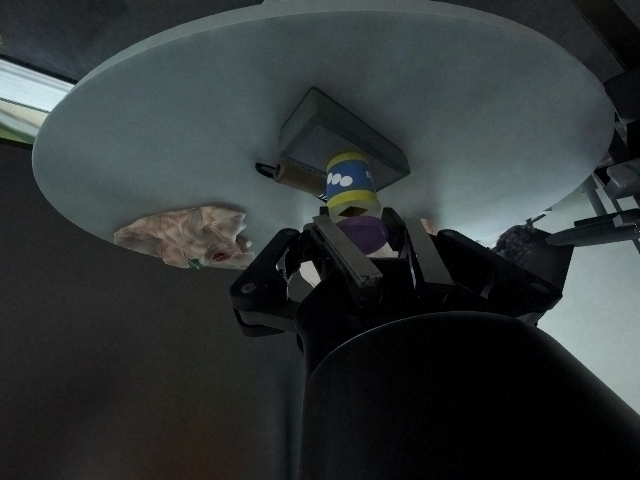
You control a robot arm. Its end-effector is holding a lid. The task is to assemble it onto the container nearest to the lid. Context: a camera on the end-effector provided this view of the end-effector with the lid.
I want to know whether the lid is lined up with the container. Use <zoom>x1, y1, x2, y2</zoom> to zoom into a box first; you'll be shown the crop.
<zoom>300, 170, 410, 280</zoom>
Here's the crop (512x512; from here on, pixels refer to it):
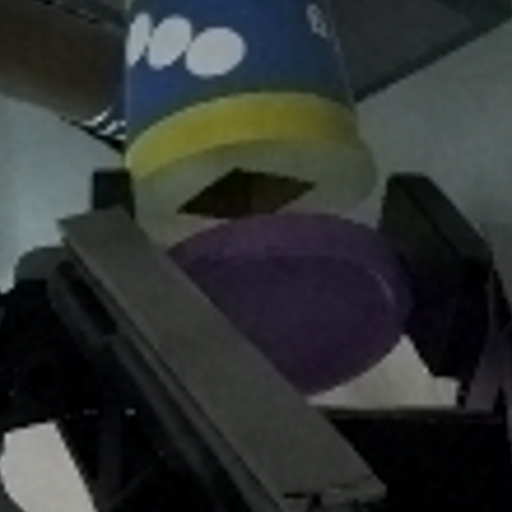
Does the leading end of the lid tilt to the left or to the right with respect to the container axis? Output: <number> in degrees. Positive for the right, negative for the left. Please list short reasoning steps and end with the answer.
Leading end at (261, 308)
10 mm back along its center line: (270, 355)
If it were straight, that would be at (267, 362)
The difference has a component of 3.4 px to the right
At about 5.84 px/mm, that's 3.4 / 5.84 = 0.6 mm
Its back end leans asin(0.6 / 10) = 3° that way, so its leading end points to the left
Final answer: -3
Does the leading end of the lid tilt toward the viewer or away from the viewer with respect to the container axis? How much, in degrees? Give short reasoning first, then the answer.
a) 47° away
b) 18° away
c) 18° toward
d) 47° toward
If it were straight, the lid would be seen about 73° from end-on
It's seen about 55° from end-on
Its back end leans 73 - 55 = 18° toward the viewer, so its leading end points away from the viewer
Final answer: b
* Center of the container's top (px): (246, 200)
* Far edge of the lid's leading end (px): (272, 382)
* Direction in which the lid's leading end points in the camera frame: [-0.05, -0.81, 0.58]
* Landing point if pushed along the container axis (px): (247, 196)
